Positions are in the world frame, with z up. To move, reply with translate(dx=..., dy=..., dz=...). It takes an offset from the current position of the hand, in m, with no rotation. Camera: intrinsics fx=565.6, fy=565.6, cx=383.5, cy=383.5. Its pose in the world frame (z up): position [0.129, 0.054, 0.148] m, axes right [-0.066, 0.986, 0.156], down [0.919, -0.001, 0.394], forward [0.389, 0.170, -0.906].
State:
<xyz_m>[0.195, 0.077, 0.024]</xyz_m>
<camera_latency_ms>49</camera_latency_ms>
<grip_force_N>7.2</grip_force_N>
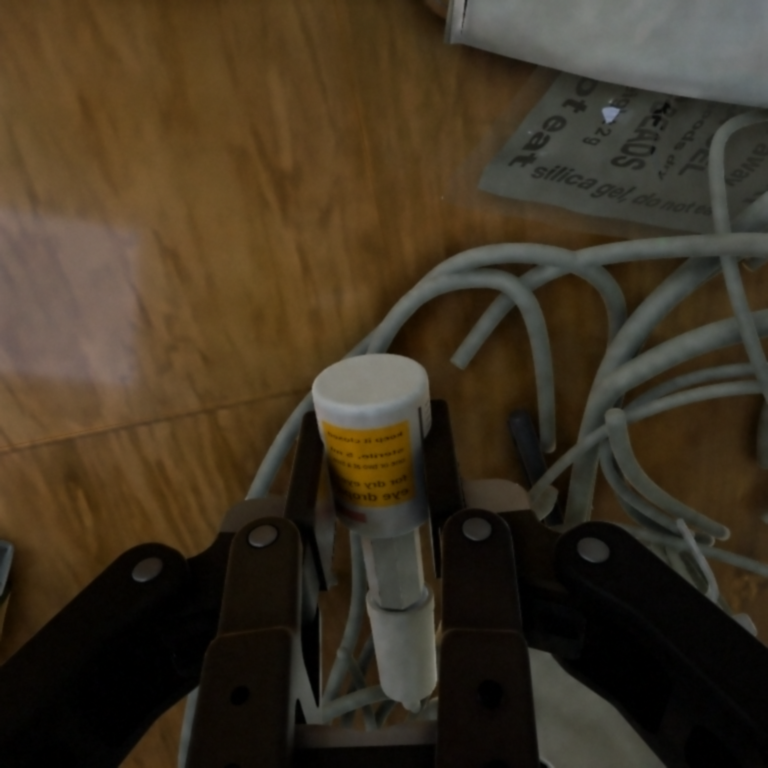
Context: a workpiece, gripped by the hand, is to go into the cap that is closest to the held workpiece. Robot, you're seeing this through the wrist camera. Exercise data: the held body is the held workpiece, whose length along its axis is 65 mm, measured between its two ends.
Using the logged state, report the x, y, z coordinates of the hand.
[0.195, 0.077, 0.024]
